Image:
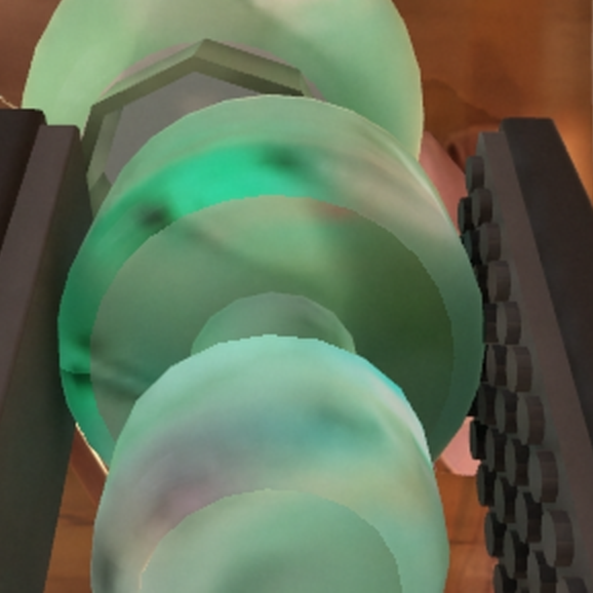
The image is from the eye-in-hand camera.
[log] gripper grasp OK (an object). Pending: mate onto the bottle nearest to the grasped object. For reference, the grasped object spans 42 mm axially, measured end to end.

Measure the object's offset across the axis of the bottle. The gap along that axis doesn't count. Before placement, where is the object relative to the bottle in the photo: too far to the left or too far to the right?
It's too far to the right.
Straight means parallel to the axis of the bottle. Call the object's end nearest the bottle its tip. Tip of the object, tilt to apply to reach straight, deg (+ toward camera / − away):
-4°
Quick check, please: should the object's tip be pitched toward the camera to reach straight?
No
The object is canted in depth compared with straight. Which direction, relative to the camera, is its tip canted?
Toward the camera
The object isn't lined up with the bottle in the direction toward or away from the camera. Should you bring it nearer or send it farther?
Nearer
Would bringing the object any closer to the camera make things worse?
No
